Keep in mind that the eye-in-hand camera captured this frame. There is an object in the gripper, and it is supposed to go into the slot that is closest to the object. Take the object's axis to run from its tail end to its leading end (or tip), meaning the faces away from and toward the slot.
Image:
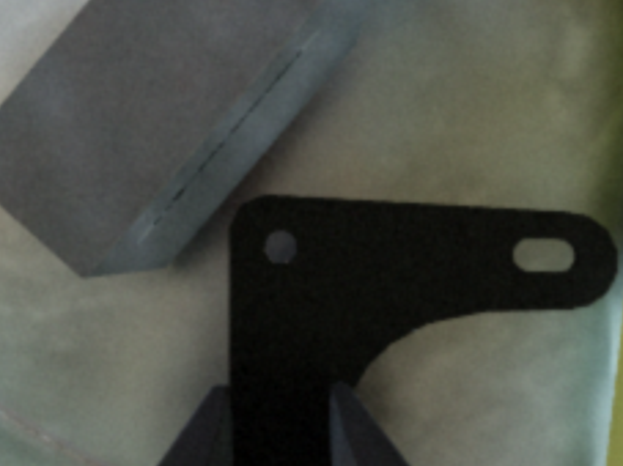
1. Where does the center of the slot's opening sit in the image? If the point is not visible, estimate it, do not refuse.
(227, 137)
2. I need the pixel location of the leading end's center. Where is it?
(241, 205)
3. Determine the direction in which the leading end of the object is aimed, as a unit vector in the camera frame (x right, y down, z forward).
[-0.68, -0.73, 0.05]
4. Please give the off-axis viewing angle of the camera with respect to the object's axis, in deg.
85°
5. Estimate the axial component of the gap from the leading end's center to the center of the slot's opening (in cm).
1.09 cm
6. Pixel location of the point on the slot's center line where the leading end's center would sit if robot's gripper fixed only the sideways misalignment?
(269, 172)
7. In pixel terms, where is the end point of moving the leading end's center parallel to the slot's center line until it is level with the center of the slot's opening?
(199, 169)
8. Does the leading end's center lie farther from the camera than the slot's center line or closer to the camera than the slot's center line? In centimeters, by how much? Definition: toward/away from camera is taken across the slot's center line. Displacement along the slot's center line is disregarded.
Can't tell exactly from this view: probably between 0.30 cm closer and 0.80 cm farther. I'd look again from closer, or from another side.
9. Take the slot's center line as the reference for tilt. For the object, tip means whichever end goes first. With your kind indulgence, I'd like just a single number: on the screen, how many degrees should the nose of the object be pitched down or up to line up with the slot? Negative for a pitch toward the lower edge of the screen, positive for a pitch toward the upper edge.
-6°
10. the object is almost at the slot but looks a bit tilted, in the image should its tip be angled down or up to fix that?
its tip should be angled down.
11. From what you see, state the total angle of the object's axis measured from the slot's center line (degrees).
7°
